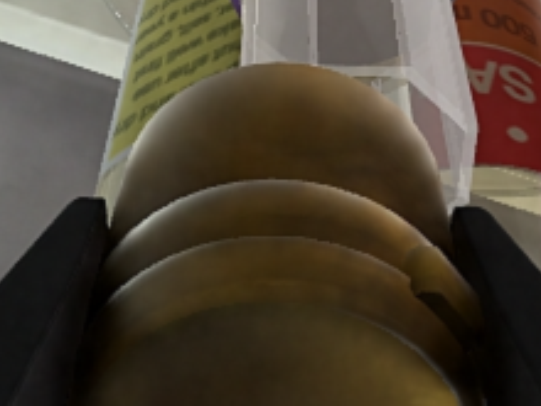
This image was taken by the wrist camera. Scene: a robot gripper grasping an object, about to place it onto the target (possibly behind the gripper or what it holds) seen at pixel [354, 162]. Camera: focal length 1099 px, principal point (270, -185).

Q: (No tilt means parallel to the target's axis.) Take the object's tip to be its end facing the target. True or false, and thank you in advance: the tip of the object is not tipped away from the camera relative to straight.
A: False
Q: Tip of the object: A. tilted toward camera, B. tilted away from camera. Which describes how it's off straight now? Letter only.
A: B
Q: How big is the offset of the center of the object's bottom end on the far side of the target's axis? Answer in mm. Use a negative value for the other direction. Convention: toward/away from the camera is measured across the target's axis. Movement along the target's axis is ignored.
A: -1.0
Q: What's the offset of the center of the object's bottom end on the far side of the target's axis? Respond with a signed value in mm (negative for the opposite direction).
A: -1.0
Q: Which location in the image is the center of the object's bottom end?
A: (281, 200)
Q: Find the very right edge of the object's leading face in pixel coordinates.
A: (442, 199)
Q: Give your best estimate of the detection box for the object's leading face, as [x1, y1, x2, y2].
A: [122, 57, 442, 332]
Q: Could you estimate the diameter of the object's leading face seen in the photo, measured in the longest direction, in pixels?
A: 320 px
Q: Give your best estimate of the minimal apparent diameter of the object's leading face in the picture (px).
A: 272 px
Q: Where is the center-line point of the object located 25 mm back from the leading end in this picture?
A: (275, 385)
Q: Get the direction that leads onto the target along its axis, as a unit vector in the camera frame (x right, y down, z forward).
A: [0.03, -0.42, 0.91]
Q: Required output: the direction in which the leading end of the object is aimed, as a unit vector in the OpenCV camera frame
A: [0.03, -0.29, 0.96]
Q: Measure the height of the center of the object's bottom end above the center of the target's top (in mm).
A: 6.7 mm
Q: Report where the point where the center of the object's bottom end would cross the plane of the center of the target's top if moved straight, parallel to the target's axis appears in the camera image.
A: (282, 156)
